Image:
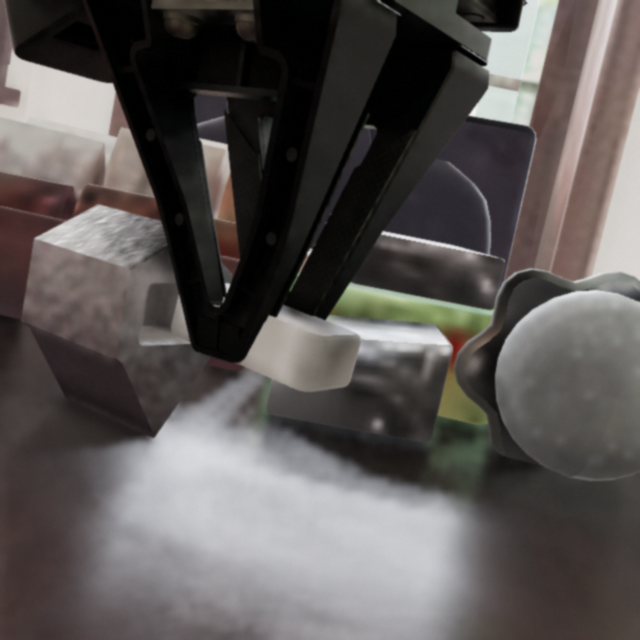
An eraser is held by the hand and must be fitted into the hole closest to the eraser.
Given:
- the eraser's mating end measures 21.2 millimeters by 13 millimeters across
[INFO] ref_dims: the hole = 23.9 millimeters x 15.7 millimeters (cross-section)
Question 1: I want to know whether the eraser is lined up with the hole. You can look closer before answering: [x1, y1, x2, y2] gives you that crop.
[120, 150, 430, 460]
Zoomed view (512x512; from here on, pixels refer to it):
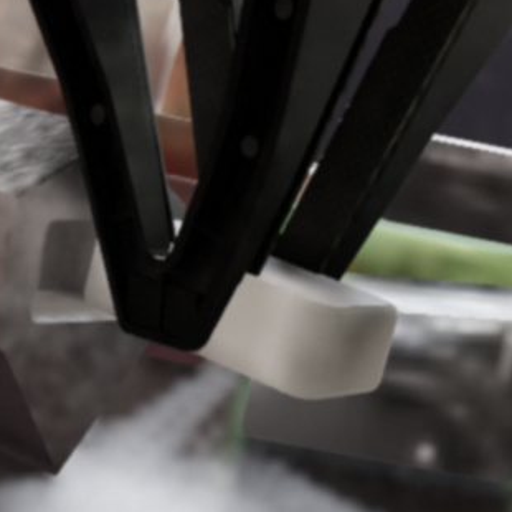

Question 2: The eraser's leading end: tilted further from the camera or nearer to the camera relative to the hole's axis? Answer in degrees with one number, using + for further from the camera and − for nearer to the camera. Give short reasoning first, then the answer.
If it were straight, the eraser would be seen about 49° from end-on
It's seen about 52° from end-on
Its back end leans 52 - 49 = 3° further from the camera, so its leading end points nearer to the camera
Answer: -3

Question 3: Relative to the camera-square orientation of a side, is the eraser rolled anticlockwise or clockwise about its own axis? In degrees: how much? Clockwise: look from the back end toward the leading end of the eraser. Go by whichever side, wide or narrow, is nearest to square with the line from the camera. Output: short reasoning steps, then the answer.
Across its leading end, its midline runs from (118, 299) to (139, 215)
Square to the camera, that would run from (111, 298) to (145, 217)
So it's rolled about 14° anticlockwise
Answer: anticlockwise, 14 degrees

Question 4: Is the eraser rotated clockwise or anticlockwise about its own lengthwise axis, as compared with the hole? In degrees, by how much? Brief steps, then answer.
Across its leading end, its midline runs from (118, 299) to (139, 215)
Matched to the hole, that would run from (118, 299) to (138, 215)
So it's rolled about 1° clockwise
Answer: clockwise, 1 degree

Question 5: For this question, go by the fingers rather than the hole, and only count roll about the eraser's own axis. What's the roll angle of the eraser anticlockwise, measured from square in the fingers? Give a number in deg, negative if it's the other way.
-1

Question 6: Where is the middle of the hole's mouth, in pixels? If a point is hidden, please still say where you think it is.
(95, 271)

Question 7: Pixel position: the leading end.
(128, 257)

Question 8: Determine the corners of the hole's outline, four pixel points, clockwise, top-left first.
(47, 218), (157, 223), (138, 319), (28, 323)

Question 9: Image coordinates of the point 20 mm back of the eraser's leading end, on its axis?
(232, 300)

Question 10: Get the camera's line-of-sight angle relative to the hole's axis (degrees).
48 degrees

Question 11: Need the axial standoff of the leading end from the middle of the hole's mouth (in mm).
5.8 mm

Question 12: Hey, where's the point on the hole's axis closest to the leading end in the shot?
(123, 281)

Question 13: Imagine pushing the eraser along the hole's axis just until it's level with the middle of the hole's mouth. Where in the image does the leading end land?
(100, 248)
